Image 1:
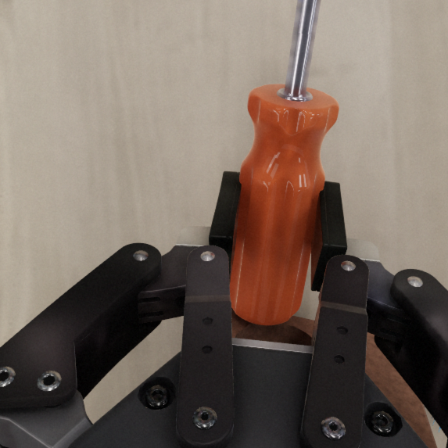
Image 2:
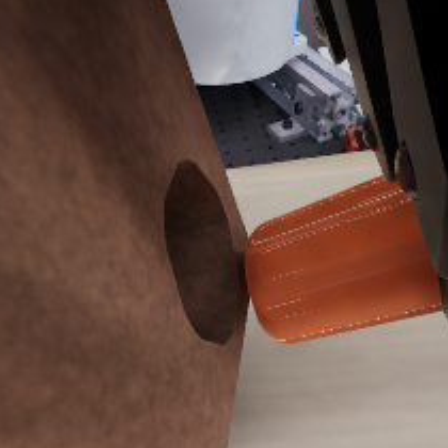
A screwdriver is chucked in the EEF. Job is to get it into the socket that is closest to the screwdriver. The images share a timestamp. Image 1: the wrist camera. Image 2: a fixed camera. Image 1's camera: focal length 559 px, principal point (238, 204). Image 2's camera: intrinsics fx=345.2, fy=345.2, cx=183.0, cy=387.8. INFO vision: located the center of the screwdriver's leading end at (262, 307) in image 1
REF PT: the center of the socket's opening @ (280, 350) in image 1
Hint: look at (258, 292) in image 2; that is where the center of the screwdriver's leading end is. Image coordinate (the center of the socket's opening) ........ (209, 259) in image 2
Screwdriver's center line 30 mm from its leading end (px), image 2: (399, 249)
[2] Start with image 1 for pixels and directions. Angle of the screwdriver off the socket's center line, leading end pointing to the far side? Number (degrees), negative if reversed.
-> +5
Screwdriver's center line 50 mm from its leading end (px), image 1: (279, 193)
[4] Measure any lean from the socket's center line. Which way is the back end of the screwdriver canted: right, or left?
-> It's canted left.
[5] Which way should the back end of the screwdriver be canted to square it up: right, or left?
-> It should be canted right.
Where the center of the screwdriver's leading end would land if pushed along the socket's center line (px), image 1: (259, 315)
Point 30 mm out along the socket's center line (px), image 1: (302, 282)
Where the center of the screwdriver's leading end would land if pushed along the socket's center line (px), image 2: (243, 294)
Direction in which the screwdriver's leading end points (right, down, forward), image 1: [-0.10, 0.88, 0.46]
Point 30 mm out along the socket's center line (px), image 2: (383, 218)
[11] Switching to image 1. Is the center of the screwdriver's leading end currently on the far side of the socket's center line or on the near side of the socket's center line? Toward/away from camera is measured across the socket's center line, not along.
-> Far side
